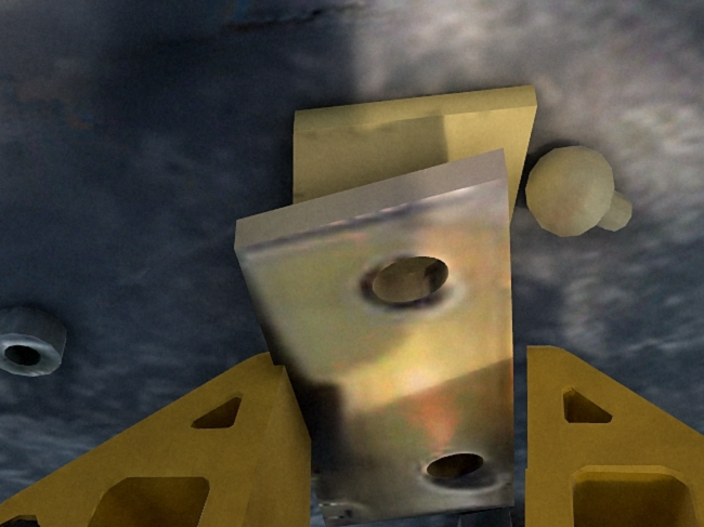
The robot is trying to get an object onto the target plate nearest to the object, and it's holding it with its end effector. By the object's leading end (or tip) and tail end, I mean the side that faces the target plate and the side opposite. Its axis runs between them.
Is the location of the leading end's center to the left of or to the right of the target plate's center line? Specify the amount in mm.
0.5 mm right
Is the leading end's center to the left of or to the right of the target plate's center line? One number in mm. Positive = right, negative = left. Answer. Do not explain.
0.5
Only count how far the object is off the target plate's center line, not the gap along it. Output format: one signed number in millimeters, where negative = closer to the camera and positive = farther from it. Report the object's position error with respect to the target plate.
-7.2
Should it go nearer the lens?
No
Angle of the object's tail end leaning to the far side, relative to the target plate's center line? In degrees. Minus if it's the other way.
1
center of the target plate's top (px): (390, 303)
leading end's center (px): (395, 370)
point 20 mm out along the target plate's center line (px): (392, 431)
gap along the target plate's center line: 15.9 mm
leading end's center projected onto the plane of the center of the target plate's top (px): (393, 269)
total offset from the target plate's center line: 7.2 mm
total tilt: 1°
